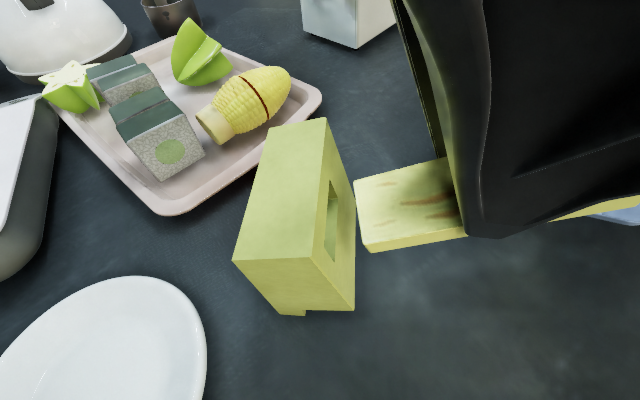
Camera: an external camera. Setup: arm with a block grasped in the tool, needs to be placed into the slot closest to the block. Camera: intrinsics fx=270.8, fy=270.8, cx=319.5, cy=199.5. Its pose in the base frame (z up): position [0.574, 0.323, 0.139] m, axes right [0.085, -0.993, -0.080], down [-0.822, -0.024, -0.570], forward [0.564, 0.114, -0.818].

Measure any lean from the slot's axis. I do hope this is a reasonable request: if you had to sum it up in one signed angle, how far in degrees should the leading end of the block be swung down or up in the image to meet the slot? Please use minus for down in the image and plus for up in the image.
+7.5°
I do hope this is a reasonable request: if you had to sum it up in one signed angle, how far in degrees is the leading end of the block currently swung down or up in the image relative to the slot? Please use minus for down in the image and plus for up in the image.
-7.5°
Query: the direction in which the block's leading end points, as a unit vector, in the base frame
[-0.11, 0.95, -0.29]
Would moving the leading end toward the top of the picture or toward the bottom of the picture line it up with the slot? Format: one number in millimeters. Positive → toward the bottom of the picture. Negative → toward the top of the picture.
0.2
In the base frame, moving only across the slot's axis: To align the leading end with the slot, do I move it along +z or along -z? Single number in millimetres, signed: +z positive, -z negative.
5.1
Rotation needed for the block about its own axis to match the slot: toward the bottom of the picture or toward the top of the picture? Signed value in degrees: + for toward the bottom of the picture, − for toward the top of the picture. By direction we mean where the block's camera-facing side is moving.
-8.2
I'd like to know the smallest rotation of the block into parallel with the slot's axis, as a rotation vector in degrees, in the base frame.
[4, -1, -6]
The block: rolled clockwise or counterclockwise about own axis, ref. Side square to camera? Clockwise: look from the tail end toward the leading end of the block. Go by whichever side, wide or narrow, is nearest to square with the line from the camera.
clockwise
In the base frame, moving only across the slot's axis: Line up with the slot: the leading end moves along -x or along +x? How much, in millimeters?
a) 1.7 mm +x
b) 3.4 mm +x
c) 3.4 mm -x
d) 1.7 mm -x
c
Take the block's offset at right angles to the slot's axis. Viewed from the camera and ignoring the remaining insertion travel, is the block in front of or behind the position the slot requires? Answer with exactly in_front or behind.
behind
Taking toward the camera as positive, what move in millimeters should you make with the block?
6.2 mm
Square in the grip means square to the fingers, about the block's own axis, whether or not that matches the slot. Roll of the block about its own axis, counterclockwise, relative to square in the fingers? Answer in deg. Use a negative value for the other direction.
7.6
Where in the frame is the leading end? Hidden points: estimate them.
(360, 216)
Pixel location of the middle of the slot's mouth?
(331, 219)
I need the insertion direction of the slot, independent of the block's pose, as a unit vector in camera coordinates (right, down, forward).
[-0.95, 0.10, 0.29]
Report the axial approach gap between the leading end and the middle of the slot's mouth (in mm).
9.1
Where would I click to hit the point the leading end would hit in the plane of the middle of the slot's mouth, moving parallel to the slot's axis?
(336, 218)
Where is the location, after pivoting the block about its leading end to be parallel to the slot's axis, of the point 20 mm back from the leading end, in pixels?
(418, 211)
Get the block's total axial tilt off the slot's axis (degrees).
7.5
